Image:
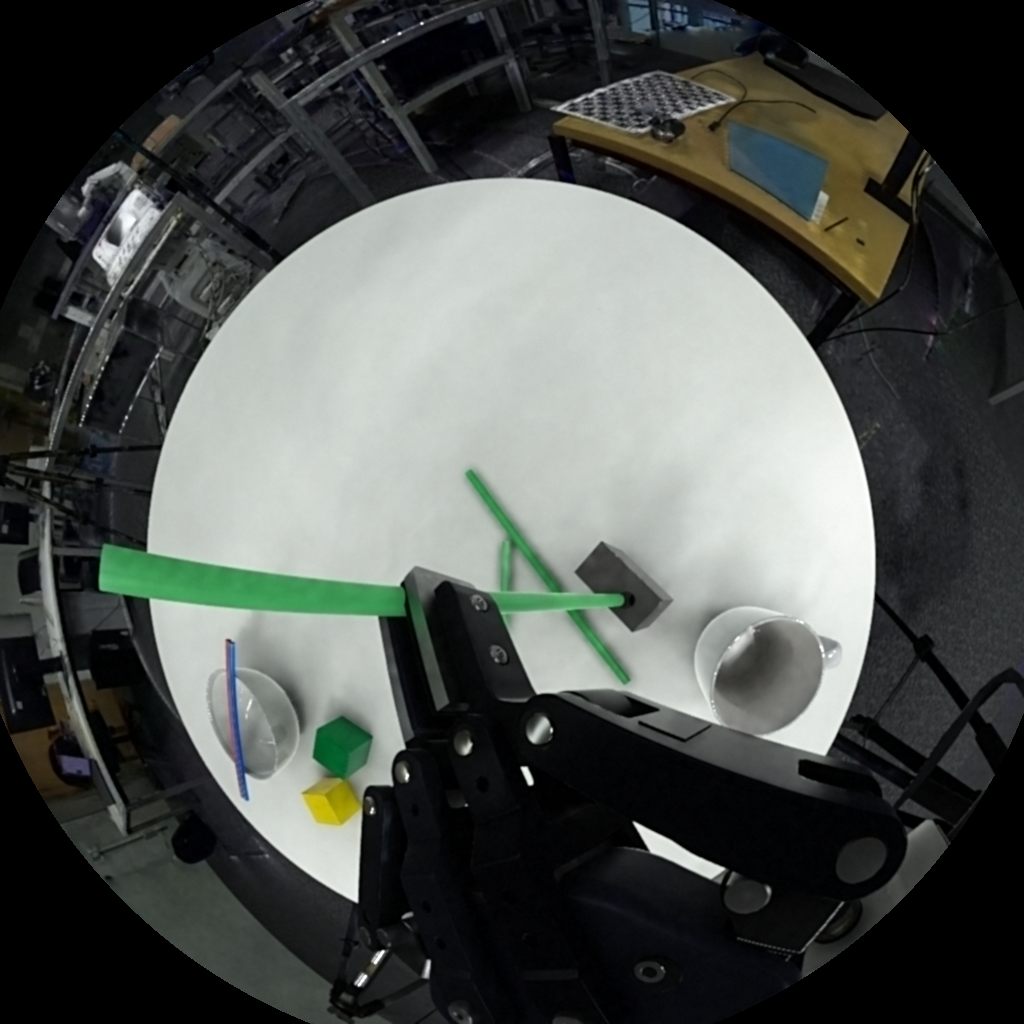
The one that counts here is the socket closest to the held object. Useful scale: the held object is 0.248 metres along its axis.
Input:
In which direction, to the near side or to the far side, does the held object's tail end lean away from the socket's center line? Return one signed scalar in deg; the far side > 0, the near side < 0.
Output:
+1
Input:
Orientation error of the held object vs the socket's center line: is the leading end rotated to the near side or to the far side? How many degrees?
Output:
near side, 1 degree
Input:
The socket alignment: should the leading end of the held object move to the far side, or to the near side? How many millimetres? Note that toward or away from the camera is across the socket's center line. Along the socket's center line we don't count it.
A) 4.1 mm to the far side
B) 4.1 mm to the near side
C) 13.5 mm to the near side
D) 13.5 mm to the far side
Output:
B
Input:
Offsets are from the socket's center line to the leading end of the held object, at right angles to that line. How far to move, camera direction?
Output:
4.1 mm toward the camera.
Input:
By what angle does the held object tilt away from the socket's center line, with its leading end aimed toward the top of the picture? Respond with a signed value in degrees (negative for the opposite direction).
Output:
+1
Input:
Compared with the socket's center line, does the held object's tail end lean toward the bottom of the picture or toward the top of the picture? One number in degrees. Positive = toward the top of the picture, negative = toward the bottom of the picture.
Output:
-1
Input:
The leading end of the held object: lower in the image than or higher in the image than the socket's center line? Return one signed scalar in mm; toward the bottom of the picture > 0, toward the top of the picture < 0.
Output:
0.0
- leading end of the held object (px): [618, 600]
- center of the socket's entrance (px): [625, 600]
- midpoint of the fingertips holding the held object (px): [425, 598]
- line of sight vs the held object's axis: 17 degrees
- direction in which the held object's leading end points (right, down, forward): [0.55, 0.20, 0.81]
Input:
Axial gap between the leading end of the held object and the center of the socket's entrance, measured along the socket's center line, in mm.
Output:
Unclear at this size: probably 0 to 25 mm. A closer look would settle it.
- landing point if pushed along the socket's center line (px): [620, 600]
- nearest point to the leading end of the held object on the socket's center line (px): [624, 600]
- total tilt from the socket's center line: 2 degrees
